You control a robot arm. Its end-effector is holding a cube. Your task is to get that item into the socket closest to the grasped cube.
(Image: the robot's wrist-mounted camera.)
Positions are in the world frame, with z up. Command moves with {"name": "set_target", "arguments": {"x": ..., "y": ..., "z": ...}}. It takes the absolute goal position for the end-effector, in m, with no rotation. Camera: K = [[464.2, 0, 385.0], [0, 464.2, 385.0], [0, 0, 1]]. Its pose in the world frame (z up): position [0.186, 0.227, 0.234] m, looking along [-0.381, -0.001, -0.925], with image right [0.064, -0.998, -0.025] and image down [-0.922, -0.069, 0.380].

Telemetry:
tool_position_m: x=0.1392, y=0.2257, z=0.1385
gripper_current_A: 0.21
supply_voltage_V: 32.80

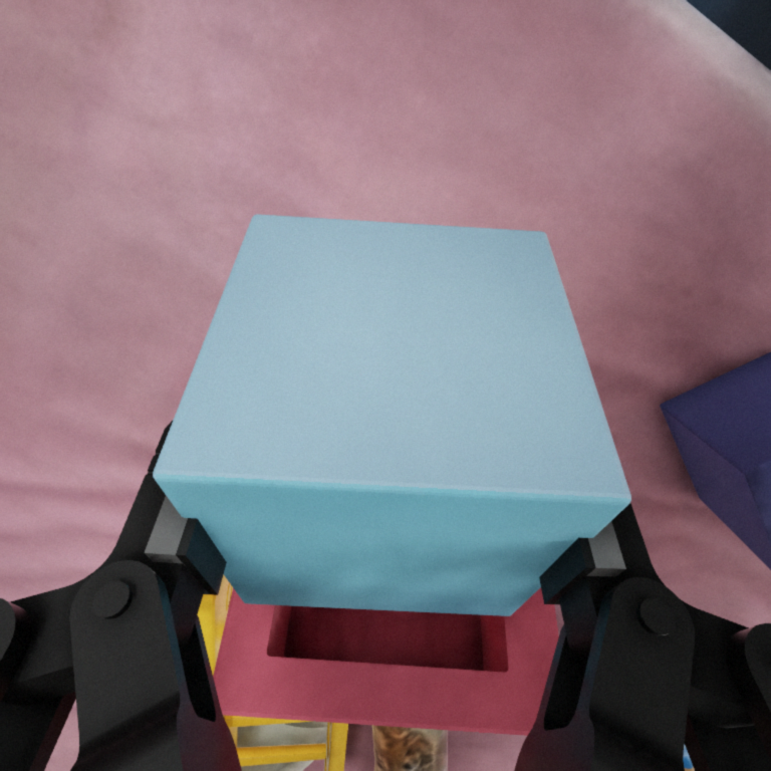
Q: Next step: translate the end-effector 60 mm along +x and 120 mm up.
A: {"name": "set_target", "arguments": {"x": 0.1992, "y": 0.2257, "z": 0.2585}}
